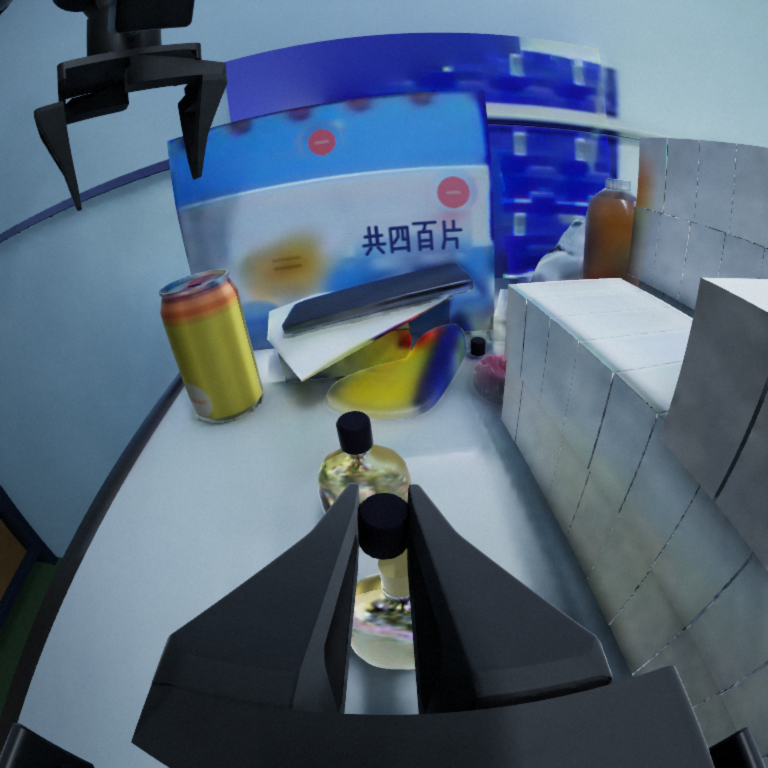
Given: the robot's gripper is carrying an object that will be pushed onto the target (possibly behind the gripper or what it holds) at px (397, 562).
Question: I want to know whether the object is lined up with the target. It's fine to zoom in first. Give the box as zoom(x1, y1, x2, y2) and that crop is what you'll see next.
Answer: zoom(330, 500, 430, 600)
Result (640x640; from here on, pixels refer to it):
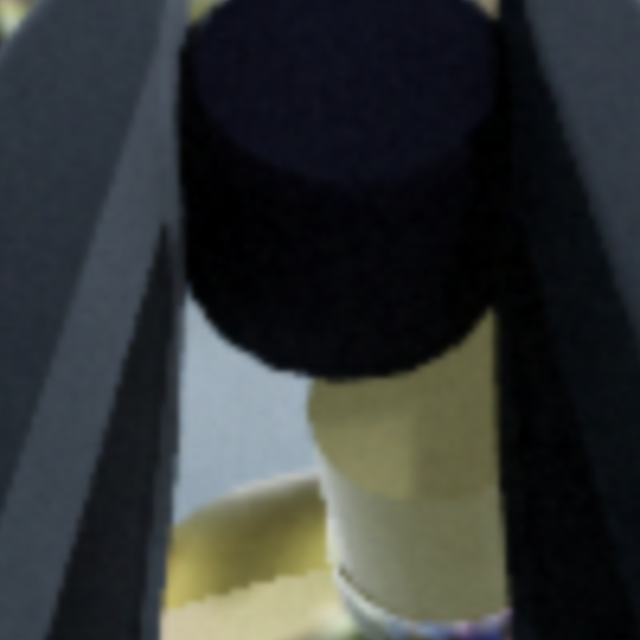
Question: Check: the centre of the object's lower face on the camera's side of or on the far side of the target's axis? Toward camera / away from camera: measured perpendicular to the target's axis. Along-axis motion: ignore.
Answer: far side
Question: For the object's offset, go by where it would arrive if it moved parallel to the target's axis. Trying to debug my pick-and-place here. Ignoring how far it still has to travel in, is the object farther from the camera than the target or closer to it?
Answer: Farther
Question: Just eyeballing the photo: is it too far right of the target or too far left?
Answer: It's too far left.
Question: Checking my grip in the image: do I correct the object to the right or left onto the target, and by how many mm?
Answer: Right, 2.9 mm
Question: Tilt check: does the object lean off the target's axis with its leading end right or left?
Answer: left
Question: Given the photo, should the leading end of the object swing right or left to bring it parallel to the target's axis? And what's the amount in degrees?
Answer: right, 6°
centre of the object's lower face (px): (344, 257)
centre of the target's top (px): (431, 398)
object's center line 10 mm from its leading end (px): (346, 122)
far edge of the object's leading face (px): (326, 135)
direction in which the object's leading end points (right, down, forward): [-0.01, 0.86, 0.51]
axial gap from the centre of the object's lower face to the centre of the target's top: 3.8 mm
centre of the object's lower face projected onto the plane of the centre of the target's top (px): (352, 303)
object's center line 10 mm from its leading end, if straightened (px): (321, 123)
